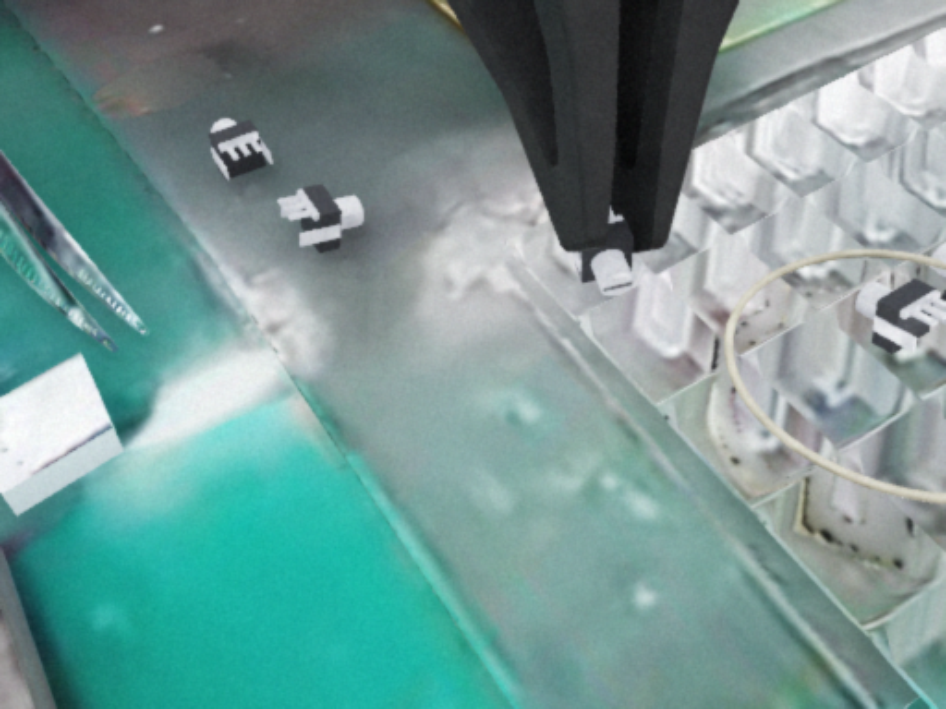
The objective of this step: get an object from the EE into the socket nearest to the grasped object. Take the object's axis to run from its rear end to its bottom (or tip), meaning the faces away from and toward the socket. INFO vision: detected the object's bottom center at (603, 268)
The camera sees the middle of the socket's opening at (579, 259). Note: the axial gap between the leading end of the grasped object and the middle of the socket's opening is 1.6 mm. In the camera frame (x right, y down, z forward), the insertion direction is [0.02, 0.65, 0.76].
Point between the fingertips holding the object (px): (613, 249)
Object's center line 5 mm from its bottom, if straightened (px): (605, 249)
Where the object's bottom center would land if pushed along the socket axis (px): (602, 274)

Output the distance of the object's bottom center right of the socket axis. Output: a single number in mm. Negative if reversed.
4.6

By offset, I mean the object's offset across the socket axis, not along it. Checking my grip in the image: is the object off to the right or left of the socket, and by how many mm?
Right, 4.6 mm

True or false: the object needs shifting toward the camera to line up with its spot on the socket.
False

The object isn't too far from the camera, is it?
No, it isn't.

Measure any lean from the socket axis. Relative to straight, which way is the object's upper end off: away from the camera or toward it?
Its upper end is off toward the camera.

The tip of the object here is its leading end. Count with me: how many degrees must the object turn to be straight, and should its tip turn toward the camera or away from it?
6 degrees, toward the camera.
